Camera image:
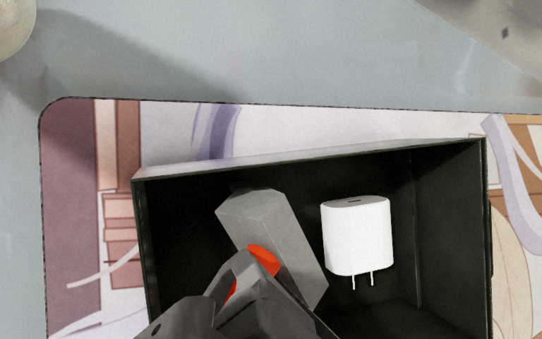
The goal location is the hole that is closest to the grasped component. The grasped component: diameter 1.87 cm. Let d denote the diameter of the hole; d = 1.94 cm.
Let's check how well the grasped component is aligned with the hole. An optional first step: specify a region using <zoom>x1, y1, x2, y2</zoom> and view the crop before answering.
<zoom>210, 220, 310, 320</zoom>
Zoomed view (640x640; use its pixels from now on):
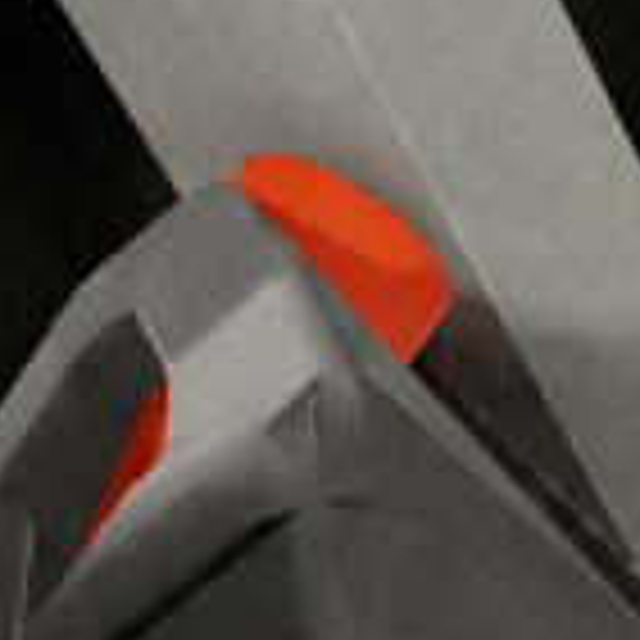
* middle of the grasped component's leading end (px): (342, 239)
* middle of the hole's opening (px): (340, 245)
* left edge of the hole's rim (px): (241, 162)
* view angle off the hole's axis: 67°
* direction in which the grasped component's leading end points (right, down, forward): [0.52, -0.64, 0.57]
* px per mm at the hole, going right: 13.3
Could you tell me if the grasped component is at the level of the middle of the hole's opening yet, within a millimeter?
yes
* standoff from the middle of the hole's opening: 0.7 mm
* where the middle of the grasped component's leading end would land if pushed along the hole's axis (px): (348, 232)
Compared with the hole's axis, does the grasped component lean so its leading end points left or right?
left
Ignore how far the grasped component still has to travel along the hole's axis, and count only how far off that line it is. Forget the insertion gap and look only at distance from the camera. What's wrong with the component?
Too close to the camera.
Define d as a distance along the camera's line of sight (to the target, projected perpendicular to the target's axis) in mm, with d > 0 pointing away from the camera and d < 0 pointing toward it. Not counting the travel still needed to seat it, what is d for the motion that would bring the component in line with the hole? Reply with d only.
2.7
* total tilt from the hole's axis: 4°
